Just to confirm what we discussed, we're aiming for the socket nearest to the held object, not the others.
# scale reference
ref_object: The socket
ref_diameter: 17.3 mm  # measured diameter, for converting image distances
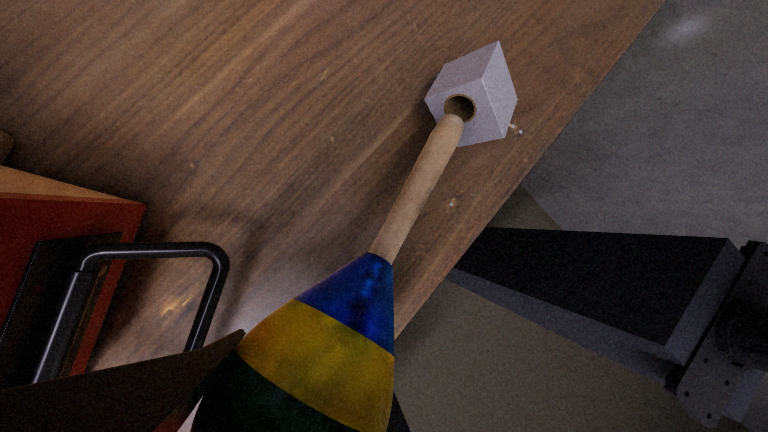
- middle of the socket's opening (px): (459, 109)
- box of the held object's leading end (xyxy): [442, 112, 464, 131]
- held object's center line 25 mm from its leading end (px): (438, 149)
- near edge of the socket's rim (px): (465, 97)
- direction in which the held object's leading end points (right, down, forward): [0.45, -0.77, 0.46]
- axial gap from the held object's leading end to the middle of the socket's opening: 7.4 mm
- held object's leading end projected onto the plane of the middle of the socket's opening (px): (456, 114)
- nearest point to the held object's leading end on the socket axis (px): (455, 116)
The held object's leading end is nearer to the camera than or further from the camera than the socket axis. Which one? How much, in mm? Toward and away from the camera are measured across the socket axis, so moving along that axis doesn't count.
4.4 mm further
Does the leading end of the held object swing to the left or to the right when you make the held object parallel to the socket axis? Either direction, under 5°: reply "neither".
neither
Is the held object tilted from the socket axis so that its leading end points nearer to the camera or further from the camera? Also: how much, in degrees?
0.5° further
